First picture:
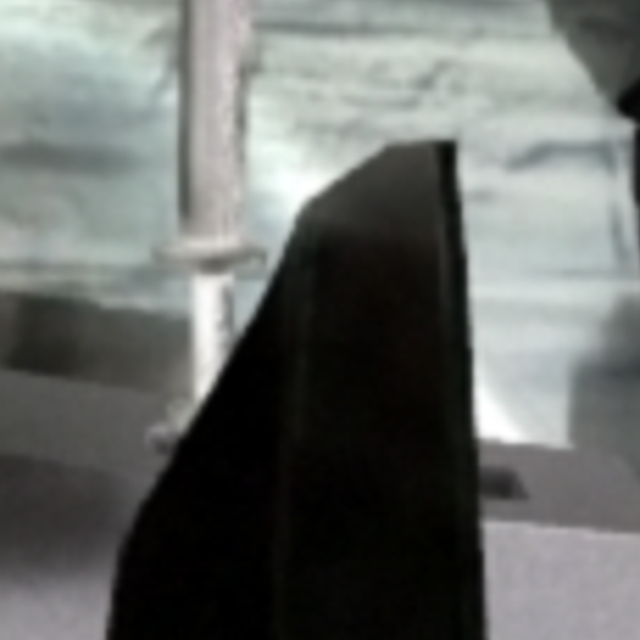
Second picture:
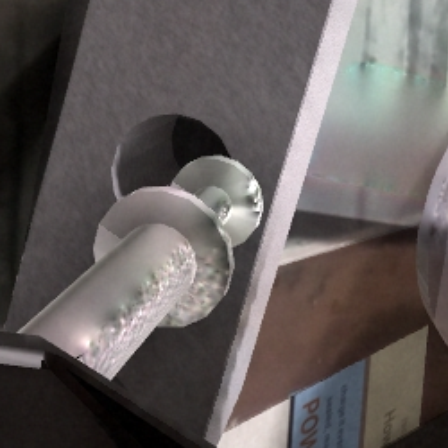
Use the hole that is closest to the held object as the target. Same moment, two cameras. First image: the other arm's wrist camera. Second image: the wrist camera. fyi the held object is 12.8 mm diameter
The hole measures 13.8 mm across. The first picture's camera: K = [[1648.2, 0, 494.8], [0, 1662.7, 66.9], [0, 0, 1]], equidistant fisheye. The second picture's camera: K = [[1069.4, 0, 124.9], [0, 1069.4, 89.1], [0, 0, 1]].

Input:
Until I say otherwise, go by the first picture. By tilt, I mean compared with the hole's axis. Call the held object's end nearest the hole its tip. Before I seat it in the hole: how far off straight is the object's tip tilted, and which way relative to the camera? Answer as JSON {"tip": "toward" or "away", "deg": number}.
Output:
{"tip": "toward", "deg": 4}
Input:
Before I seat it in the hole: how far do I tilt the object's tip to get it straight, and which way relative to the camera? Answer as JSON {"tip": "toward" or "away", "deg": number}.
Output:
{"tip": "away", "deg": 4}
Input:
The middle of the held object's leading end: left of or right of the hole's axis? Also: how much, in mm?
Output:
Right, 0.3 mm
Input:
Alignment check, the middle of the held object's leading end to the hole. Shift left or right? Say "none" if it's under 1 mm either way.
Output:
none
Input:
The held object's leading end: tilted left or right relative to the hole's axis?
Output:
Right
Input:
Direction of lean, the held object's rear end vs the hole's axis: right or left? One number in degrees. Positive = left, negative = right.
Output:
9
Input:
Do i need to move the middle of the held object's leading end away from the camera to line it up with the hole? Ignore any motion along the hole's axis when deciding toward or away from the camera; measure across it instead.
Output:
Yes
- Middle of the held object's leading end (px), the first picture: [213, 422]
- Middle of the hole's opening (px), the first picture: [206, 444]
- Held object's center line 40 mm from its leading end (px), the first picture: [215, 41]
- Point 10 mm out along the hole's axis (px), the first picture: [219, 359]
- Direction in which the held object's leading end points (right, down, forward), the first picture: [-0.03, 1.00, 0.07]
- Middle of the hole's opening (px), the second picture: [172, 176]
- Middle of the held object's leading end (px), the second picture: [217, 200]
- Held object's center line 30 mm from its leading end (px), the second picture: [114, 306]
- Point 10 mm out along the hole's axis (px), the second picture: [151, 190]
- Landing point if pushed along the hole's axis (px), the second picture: [224, 192]
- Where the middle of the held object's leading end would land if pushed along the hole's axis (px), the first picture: [206, 465]
